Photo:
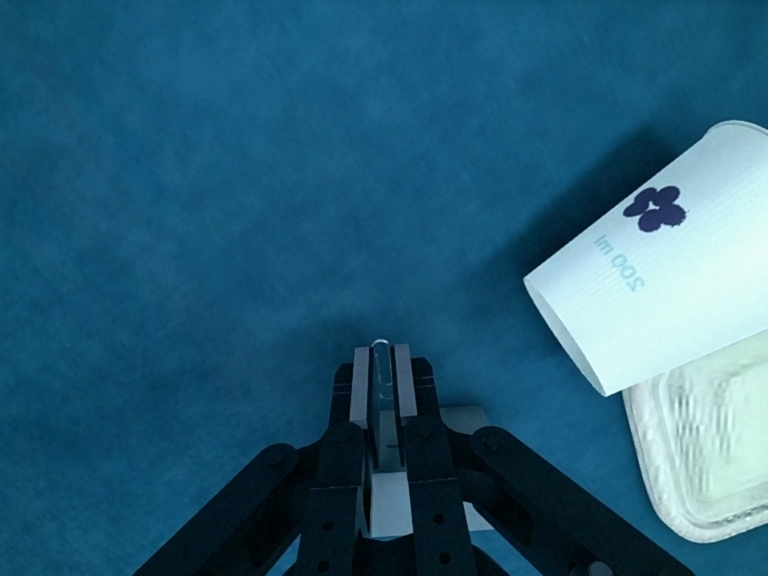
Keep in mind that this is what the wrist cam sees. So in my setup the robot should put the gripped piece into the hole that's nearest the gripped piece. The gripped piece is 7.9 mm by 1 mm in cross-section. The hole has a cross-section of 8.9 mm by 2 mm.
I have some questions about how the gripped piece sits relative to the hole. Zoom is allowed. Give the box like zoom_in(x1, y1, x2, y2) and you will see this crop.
zoom_in(290, 310, 450, 470)
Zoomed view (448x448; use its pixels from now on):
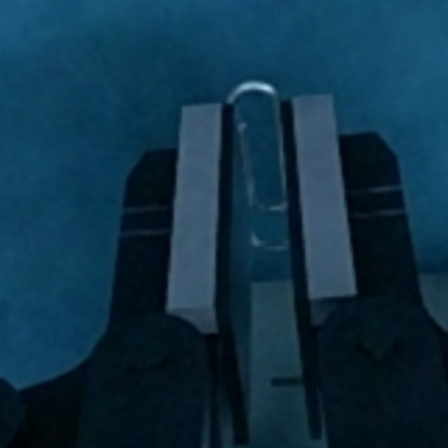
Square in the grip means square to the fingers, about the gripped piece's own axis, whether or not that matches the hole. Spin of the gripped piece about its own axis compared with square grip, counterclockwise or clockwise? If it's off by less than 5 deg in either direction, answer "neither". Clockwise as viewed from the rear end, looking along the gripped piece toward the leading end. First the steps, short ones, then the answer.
Across its leading end, its midline runs from (253, 251) to (298, 247)
Square in the fingers, that would run from (253, 250) to (298, 247)
So it's rolled about 0°
Final answer: neither
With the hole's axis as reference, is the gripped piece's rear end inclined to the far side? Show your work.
If it were straight, the gripped piece would be seen about 60° from end-on
It's seen about 47° from end-on
Its rear end leans 60 - 47 = 13° to the near side, so its leading end points to the far side
Final answer: no
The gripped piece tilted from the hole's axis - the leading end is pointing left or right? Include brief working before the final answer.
Leading end at (276, 249)
20 mm back along its center line: (261, 134)
If it were straight, that would be at (274, 115)
The difference has a component of 12.3 px left
At about 7.63 px/mm, that's 12.3 / 7.63 = 1.6 mm
Its rear end leans asin(1.6 / 20) = 5° that way, so its leading end points right
Final answer: right
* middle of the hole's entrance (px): (301, 380)
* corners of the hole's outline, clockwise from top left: (270, 378), (332, 374), (333, 383), (271, 386)
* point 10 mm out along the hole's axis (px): (301, 319)
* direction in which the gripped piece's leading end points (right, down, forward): [0.10, 0.85, 0.51]
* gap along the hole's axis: 21.2 mm
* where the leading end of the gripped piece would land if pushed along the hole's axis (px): (277, 381)
